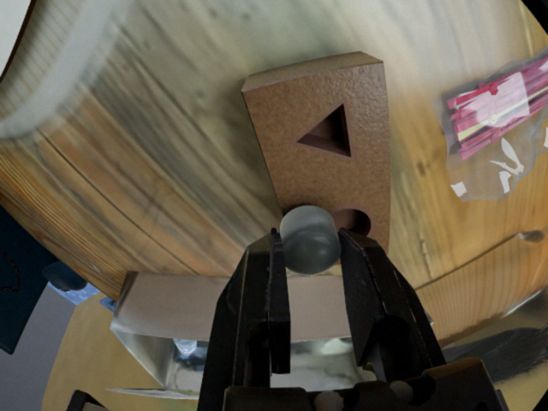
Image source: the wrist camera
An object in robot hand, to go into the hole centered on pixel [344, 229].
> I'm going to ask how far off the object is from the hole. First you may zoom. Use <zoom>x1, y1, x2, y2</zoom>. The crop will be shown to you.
<zoom>180, 130, 440, 390</zoom>
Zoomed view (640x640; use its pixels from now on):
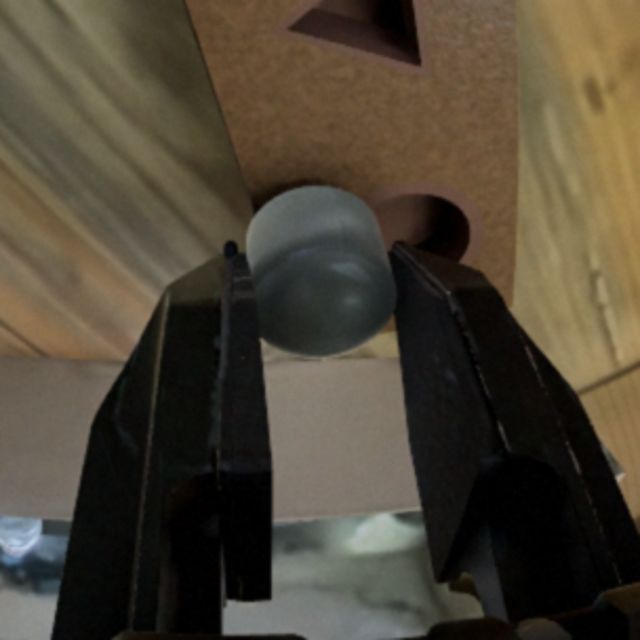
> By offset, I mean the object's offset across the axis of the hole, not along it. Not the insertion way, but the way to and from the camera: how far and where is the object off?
9 mm too close to the camera
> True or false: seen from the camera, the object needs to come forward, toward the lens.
False
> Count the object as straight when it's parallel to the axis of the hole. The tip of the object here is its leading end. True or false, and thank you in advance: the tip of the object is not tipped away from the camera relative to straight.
False
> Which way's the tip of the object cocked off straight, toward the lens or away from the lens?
Away
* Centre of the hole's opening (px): (405, 245)
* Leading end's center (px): (313, 241)
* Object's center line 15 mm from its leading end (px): (321, 303)
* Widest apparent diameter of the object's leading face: 134 px
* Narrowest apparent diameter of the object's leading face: 107 px
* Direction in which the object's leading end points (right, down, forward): [0.02, -0.53, 0.85]
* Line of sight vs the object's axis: 37 degrees
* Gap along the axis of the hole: 4 mm
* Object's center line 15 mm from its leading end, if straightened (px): (321, 311)
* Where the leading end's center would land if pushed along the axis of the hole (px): (311, 225)
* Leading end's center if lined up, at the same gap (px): (409, 261)
